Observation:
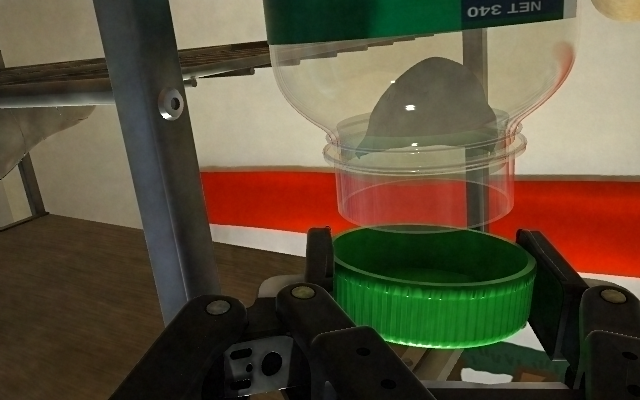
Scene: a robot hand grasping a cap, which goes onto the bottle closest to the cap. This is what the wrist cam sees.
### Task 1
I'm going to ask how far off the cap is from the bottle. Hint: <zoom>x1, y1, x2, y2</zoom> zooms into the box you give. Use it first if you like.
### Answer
<zoom>300, 70, 630, 400</zoom>
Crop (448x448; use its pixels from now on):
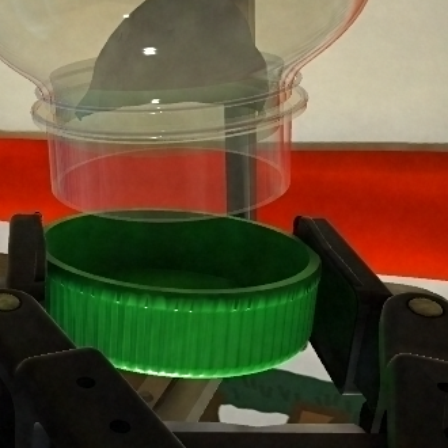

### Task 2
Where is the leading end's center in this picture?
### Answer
(171, 243)

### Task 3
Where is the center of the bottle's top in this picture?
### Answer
(167, 180)

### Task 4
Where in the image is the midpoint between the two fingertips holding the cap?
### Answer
(159, 243)

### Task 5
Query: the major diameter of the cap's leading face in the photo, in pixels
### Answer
290

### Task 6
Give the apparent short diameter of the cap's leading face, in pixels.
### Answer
84

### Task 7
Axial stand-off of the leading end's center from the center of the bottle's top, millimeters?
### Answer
11.9 mm

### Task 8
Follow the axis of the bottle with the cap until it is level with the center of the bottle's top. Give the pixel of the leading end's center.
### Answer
(169, 190)

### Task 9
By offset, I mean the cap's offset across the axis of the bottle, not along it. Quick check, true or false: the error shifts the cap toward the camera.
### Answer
True

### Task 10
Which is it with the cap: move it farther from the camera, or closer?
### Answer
Move it farther from the camera, 6.7 mm.

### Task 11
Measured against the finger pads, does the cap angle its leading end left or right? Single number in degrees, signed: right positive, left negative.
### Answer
0

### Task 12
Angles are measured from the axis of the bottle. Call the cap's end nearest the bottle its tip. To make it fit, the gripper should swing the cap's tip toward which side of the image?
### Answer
Left

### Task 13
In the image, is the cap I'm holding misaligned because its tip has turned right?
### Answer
Yes

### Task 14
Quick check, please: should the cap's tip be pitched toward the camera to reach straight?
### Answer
Yes

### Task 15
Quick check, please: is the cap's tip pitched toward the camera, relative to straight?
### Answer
No
